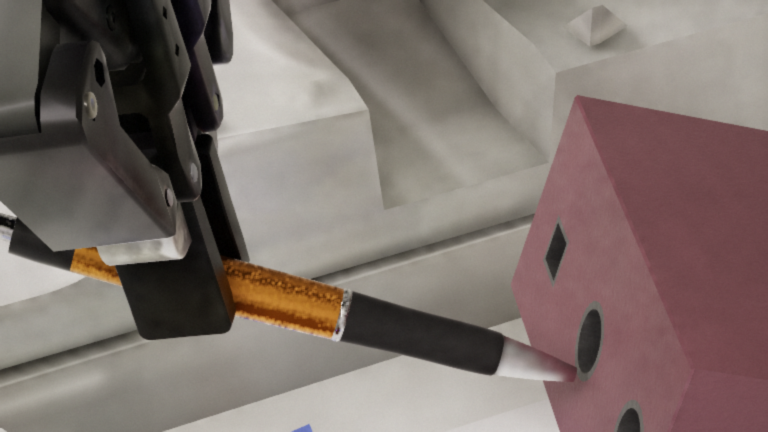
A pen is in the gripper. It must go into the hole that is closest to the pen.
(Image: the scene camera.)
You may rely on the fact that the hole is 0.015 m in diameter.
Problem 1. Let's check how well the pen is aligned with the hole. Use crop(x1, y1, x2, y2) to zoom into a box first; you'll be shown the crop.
crop(440, 202, 670, 432)
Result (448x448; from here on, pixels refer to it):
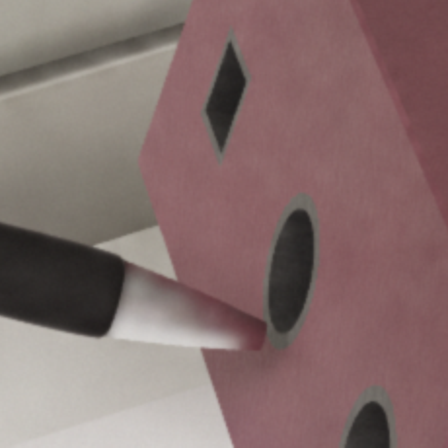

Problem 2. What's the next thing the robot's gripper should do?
Tilt the pen's rear end 5° toward the bottom of the picture and 9° nearer to the camera, pivoting on its leading end. Shift the pen 8.1 mm toward the top of the picture and 4.7 mm further from the camera. Then slide it straight in.
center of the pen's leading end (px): (262, 336)
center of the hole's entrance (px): (291, 271)
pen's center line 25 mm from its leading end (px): (57, 283)
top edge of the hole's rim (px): (300, 208)
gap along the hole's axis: 3.8 mm
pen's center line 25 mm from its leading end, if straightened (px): (60, 304)
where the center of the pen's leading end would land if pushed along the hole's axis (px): (293, 341)
